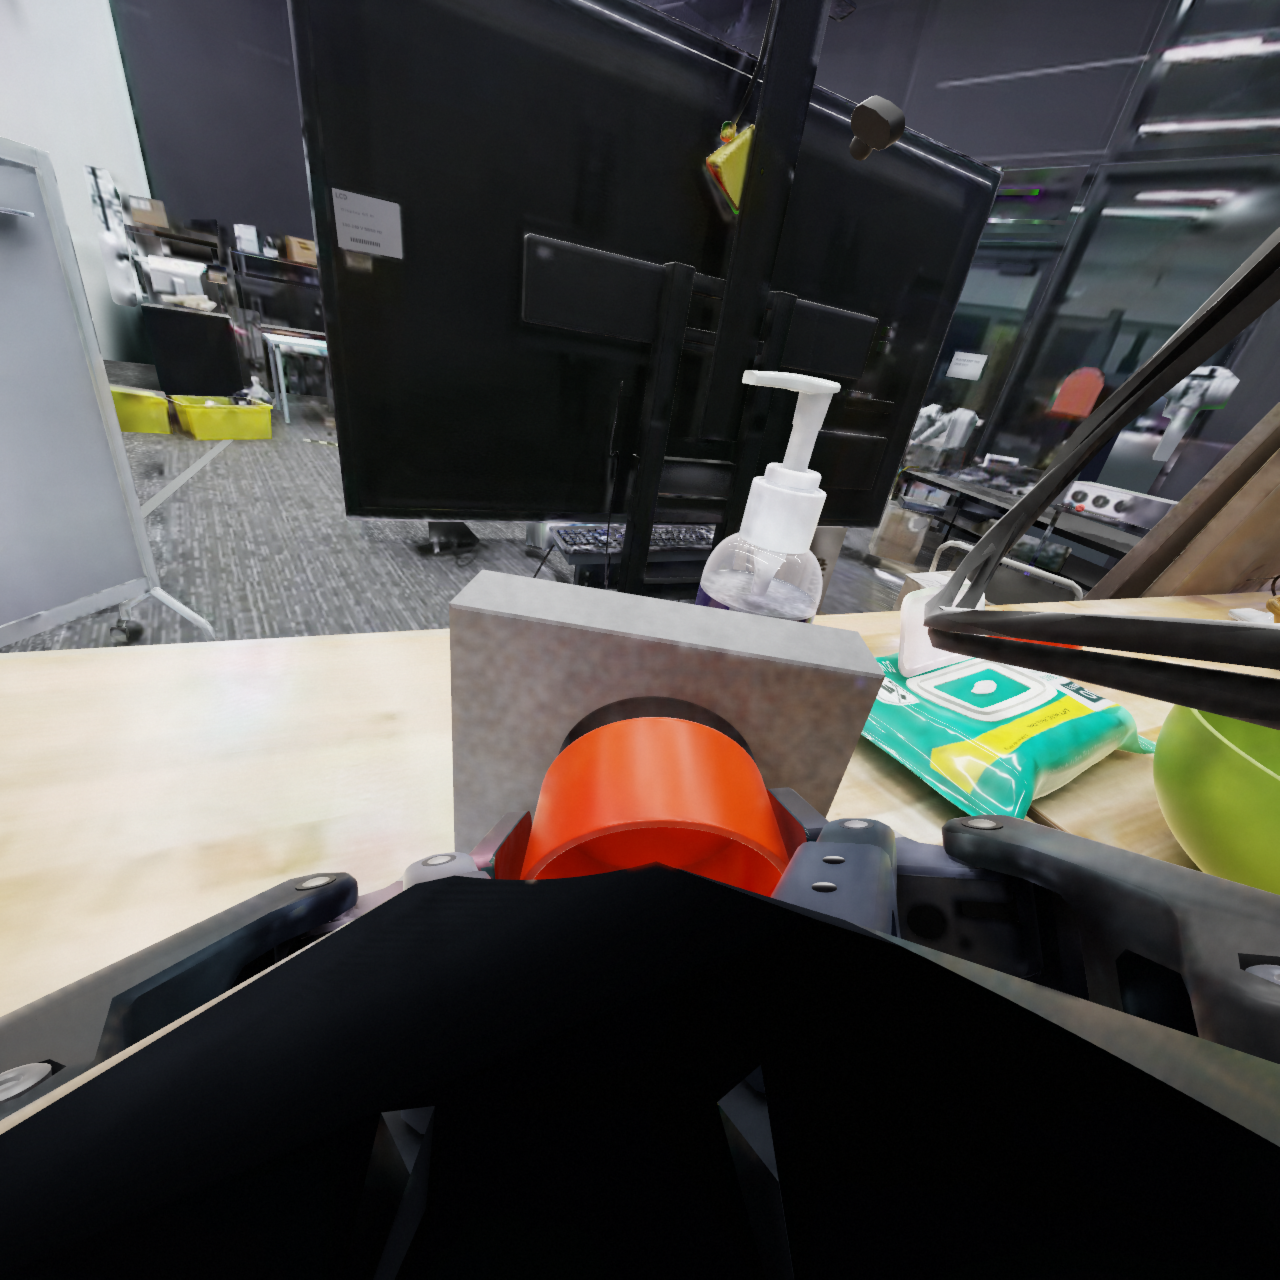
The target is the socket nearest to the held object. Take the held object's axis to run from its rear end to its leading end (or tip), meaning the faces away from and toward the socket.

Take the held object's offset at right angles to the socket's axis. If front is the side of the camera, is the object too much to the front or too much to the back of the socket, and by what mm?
Too much to the front, 9.4 mm.
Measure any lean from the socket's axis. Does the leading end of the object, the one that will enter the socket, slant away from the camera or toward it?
toward
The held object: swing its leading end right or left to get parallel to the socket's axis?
Right
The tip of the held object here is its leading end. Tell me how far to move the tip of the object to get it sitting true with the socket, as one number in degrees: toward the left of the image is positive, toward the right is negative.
-5°
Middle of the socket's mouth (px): [655, 780]
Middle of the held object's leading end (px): [652, 797]
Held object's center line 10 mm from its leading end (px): [653, 827]
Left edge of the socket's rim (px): [556, 771]
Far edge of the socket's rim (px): [650, 851]
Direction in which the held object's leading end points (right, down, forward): [-0.01, -0.53, 0.85]
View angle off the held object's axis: 48°
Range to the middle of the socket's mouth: 17.2 cm
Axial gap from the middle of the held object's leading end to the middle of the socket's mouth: 17.2 mm
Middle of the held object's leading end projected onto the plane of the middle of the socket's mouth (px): [655, 756]
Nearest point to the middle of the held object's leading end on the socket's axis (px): [652, 822]
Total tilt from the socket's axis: 7°
